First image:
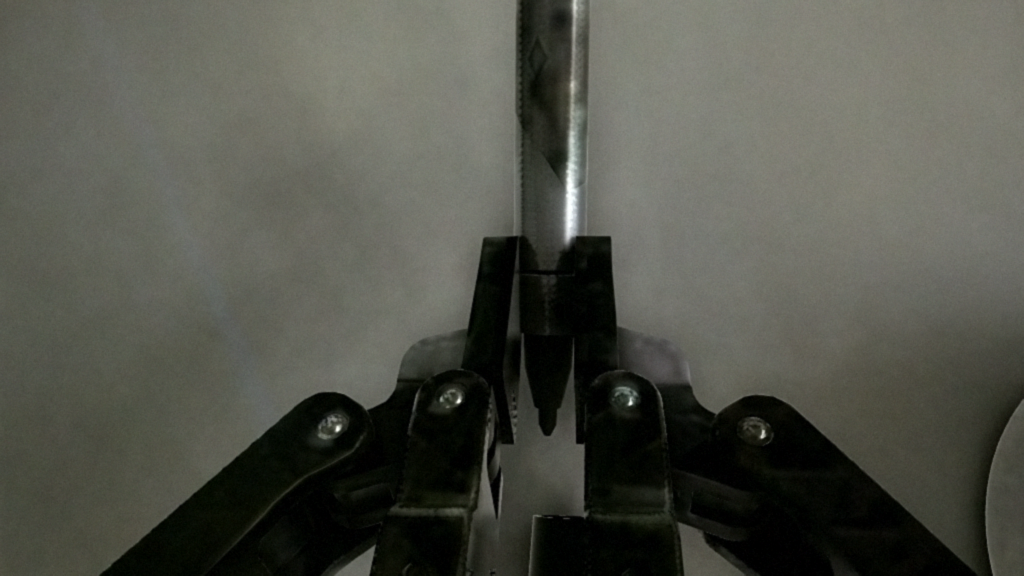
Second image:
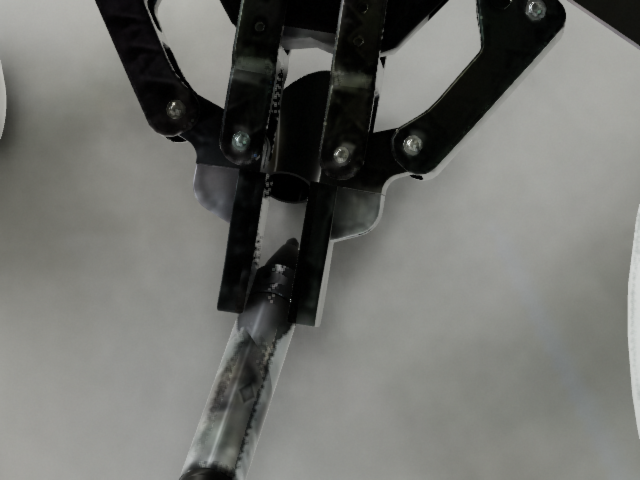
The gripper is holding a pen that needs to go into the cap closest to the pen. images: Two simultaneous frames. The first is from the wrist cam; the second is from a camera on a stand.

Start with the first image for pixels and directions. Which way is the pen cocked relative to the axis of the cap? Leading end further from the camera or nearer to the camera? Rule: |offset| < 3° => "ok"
further
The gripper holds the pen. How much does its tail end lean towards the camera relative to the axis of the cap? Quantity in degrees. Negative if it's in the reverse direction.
23
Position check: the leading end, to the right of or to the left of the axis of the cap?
left
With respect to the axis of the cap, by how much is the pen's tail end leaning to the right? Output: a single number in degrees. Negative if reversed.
0
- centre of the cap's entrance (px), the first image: (570, 517)
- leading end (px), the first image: (547, 436)
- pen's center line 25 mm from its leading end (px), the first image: (548, 323)
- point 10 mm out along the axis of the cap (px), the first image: (571, 468)
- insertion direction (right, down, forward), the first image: [-0.04, 0.96, -0.28]
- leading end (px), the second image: (294, 239)
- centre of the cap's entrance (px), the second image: (287, 187)
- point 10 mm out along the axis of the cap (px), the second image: (280, 216)
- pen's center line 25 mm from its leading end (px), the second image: (276, 290)
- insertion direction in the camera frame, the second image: [0.19, -0.82, 0.53]
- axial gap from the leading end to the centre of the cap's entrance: 17 mm
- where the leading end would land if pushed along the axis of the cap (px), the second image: (305, 190)
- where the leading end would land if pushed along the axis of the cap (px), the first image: (545, 516)
